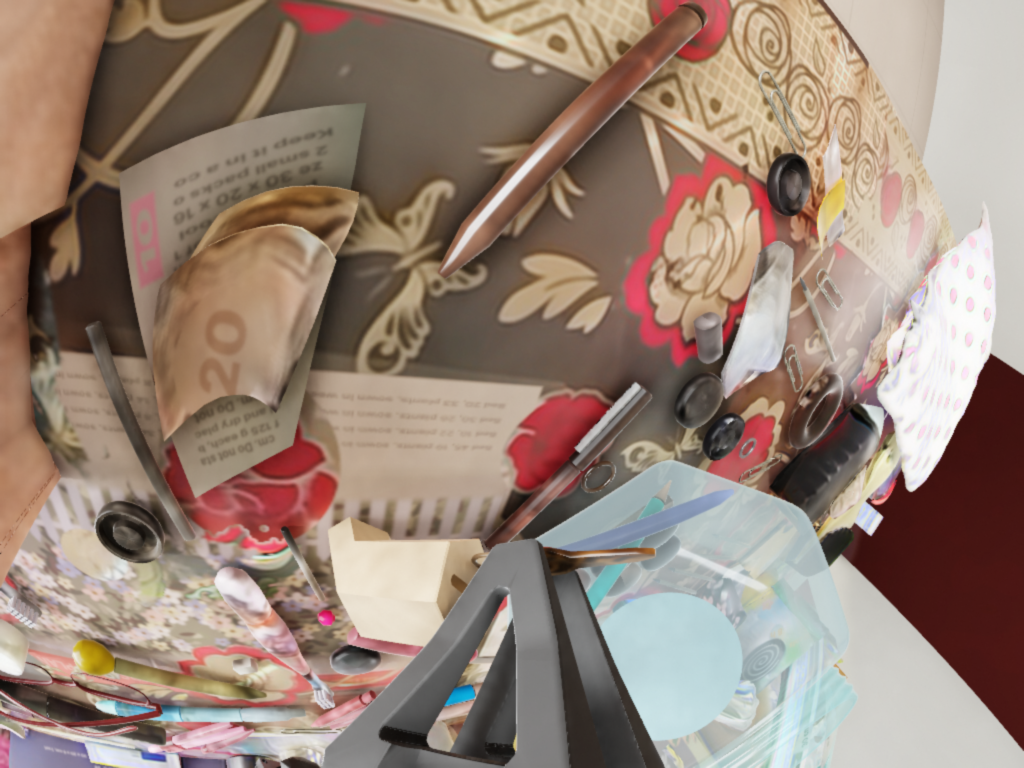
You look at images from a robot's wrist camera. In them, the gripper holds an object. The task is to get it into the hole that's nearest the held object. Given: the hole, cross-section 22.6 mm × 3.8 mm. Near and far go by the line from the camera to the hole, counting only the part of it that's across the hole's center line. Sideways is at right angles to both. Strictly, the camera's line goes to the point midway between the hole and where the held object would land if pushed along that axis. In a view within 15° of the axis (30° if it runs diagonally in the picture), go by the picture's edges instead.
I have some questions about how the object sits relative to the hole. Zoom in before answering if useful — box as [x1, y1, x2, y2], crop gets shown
[400, 440, 710, 750]
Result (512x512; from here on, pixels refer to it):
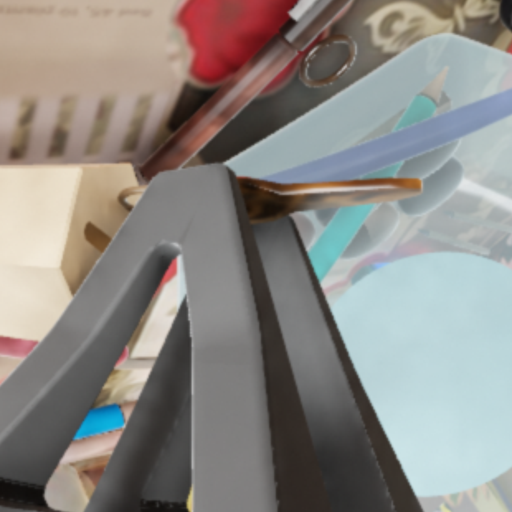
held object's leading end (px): (121, 204)
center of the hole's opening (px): (114, 251)
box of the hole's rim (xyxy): [83, 223, 140, 276]
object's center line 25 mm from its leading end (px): (248, 200)
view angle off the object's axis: 62 deg
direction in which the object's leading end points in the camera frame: [-0.92, 0.18, 0.35]
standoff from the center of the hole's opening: 0 mm
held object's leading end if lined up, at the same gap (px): (115, 251)
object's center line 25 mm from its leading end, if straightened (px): (248, 201)
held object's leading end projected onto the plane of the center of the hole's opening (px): (120, 204)
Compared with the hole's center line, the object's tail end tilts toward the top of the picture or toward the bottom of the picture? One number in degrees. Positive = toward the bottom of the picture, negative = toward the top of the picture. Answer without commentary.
0
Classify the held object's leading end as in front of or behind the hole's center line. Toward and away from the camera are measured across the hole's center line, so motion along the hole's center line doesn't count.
behind
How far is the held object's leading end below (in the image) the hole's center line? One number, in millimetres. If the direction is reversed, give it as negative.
-9
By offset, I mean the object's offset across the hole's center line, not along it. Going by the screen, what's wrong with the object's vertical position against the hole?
It's high
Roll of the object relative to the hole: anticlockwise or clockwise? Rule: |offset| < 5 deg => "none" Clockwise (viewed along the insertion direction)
none
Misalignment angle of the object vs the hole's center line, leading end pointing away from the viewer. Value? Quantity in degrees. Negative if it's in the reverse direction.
0
